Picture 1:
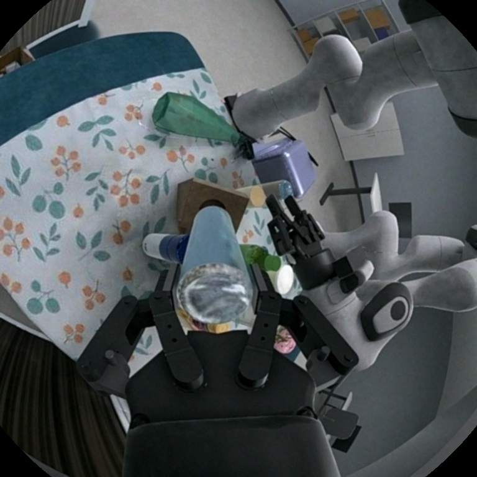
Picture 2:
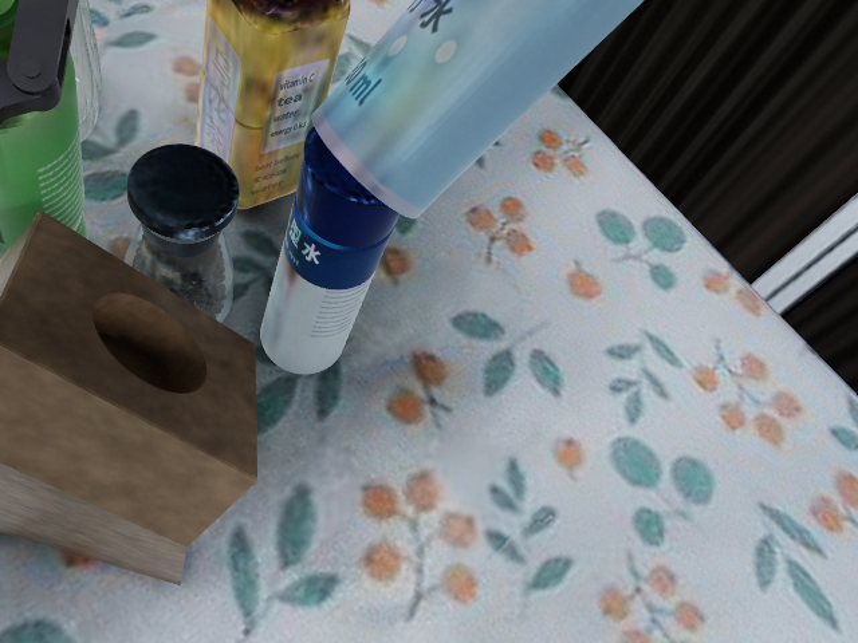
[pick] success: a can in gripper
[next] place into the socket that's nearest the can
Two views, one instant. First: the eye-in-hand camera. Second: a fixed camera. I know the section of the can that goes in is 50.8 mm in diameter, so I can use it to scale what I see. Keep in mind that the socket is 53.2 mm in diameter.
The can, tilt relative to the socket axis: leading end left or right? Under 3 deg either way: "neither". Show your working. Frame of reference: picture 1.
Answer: Leading end at [212, 224]
50 mm back along its center line: [213, 240]
If it were straight, that would be at [213, 240]
The difference has a component of 0.3 px left
At about 0.9 px/mm, that's 0.3 / 0.9 = 0.3 mm
Its rear end leans asin(0.3 / 50) = 0° that way
Final answer: neither
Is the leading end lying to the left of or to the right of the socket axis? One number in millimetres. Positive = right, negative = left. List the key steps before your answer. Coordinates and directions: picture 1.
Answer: Leading end at [212, 224], socket at [212, 212]
Gap along the axis ≈ 117.7 mm
Pushed straight in, it lands at [211, 202]
Its miss has a component of 0.0 px left
Scale that way ≈ 0.53 px/mm
Offset = 0.0 / 0.53 = 0.0 mm
Final answer: 0.0
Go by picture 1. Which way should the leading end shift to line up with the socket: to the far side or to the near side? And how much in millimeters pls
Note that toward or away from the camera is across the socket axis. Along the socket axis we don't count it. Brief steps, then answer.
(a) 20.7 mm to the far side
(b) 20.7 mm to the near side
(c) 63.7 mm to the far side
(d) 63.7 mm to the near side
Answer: Picture 1: leading end at [212, 224], socket at [212, 212]
Picture 2: leading end at [366, 165], socket at [152, 342]
Let g be the gap along the axis, d the offset away from picture 1's camera, and s the offset to the right in picture 1
s ≈ 0.0 mm
In picture 1 it looks 15.6 mm out along the axis: 0.3 g + 0.95 d = 15.6
In picture 2 it looks 92.8 mm out along the axis: 0.86 g + 0.4 d - 0.32 s = 92.8
Solving: g = 117.5 mm, d = -20.7 mm
Final answer: a
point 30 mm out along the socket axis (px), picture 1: [212, 217]
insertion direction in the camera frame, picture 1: [-0.13, -0.41, 0.90]
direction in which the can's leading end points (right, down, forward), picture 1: [-0.12, -0.41, 0.90]
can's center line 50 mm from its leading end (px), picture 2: [468, 59]
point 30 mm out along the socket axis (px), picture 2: [198, 293]
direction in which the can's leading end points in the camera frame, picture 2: [-0.70, 0.65, 0.29]
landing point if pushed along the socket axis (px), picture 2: [163, 379]
